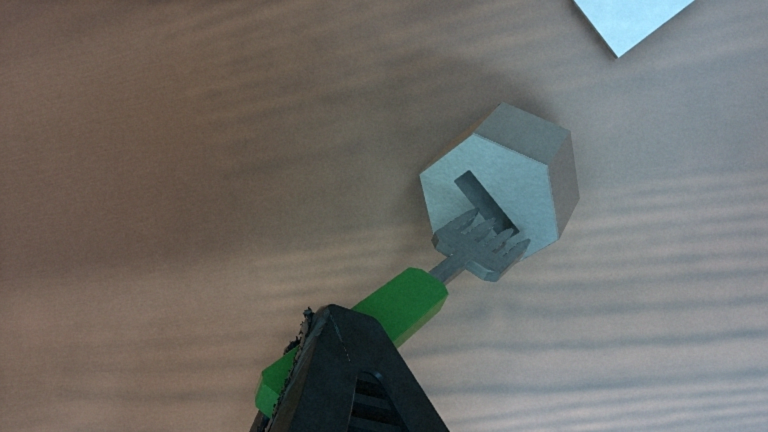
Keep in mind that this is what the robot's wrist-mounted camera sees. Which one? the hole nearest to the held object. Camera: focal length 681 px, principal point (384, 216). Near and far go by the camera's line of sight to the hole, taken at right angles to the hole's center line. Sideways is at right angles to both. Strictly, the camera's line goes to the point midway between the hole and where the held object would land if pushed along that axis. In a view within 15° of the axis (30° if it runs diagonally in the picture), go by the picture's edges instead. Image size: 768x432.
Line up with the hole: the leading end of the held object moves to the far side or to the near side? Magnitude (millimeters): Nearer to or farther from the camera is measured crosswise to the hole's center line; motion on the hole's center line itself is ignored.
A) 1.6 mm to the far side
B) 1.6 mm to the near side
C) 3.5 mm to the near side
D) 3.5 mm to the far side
B
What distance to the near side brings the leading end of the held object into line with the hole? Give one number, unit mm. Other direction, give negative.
1.6
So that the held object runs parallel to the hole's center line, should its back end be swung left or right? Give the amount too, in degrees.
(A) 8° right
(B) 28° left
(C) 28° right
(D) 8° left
A
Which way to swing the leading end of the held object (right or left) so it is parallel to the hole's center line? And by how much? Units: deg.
8° left
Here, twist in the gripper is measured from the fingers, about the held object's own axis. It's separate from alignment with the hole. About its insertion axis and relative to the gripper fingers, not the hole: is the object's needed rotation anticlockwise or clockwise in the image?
clockwise
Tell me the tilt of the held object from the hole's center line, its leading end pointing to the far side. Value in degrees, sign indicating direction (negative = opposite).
7
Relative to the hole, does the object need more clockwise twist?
Yes.
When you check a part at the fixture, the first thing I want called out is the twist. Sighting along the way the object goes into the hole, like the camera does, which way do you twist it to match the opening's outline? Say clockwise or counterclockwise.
clockwise
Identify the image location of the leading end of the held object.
(501, 227)
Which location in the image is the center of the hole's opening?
(486, 206)
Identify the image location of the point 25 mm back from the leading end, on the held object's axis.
(470, 252)
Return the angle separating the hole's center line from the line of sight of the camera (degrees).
32
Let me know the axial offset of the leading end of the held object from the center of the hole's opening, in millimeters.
2.9
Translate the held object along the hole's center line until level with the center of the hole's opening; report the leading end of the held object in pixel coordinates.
(504, 223)
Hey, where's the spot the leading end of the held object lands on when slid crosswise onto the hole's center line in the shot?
(483, 210)
